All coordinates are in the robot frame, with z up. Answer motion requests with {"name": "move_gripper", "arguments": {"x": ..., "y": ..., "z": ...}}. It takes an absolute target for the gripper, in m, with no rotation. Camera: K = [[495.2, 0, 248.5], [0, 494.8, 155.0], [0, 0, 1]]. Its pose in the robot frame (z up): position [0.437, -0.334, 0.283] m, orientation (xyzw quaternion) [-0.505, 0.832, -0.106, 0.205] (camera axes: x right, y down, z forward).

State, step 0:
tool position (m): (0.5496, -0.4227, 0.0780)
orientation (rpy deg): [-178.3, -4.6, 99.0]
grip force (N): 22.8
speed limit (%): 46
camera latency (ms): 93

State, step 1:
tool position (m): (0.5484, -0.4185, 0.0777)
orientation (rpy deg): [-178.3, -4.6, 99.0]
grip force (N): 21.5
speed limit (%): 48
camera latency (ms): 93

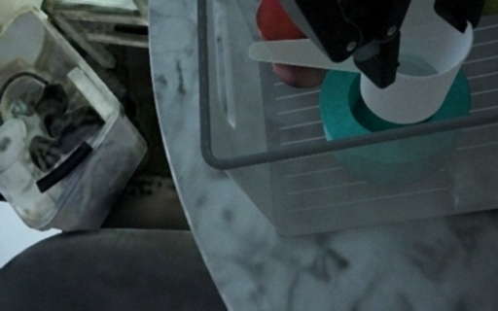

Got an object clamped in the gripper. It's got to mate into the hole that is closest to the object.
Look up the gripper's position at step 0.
(0.5496, -0.4227, 0.0780)
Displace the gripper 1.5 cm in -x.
{"name": "move_gripper", "arguments": {"x": 0.5334, "y": -0.4185, "z": 0.0777}}
